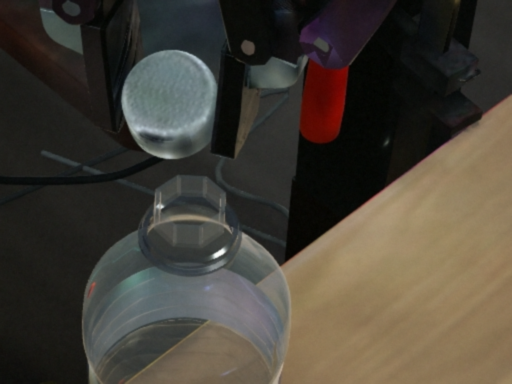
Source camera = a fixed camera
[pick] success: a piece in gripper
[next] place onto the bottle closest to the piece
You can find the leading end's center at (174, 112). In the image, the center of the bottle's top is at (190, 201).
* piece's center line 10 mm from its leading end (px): (169, 98)
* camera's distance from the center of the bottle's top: 41.5 cm
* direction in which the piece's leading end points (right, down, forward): [0.08, 0.34, 0.94]

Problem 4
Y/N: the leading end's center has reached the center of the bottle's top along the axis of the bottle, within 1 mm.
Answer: no
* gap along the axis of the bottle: 31.5 mm
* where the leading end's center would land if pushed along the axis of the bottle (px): (174, 191)

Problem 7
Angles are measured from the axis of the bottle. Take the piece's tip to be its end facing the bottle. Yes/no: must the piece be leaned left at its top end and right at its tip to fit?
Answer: no

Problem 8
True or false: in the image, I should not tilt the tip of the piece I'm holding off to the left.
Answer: False

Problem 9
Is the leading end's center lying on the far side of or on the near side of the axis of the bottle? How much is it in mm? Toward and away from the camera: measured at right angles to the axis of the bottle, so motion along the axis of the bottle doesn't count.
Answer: 4.0 mm to the far side

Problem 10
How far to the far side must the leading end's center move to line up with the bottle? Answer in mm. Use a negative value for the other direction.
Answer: -4.0

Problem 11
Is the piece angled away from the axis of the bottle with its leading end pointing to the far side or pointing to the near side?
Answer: far side

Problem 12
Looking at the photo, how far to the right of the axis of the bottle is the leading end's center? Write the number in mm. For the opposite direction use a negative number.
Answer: -4.4
